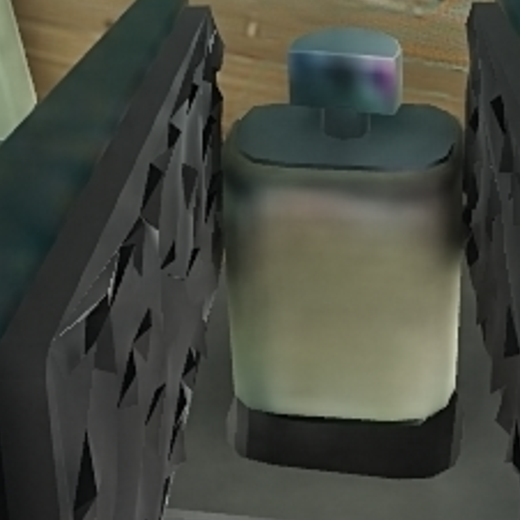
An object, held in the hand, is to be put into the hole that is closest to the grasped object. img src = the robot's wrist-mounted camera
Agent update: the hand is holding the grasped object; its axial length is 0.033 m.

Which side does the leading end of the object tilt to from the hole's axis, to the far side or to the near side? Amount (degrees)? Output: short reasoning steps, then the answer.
If it were straight, the object would be seen about 56° from end-on
It's seen about 50° from end-on
Its back end leans 56 - 50 = 6° to the near side, so its leading end points to the far side
Answer: Far side, 6°
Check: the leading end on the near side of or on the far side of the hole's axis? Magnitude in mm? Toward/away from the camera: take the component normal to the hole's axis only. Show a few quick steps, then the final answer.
Leading end at (345, 385), hole at (346, 422)
Gap along the axis ≈ 2.5 mm
Pushed straight in, it lands at (344, 408)
Its miss has a component of 13.6 px to the far side
Scale that way ≈ 6.66 px/mm
Offset = 13.6 / 6.66 = 2.0 mm
Answer: Far side, 2.0 mm
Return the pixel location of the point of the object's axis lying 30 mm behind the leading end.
(344, 88)
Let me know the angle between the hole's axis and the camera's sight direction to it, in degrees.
54°
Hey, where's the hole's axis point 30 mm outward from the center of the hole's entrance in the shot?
(369, 112)
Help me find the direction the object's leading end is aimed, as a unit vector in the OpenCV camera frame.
[0.01, 0.92, 0.40]
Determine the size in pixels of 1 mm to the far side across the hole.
6.8
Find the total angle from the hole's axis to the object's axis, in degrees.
7°
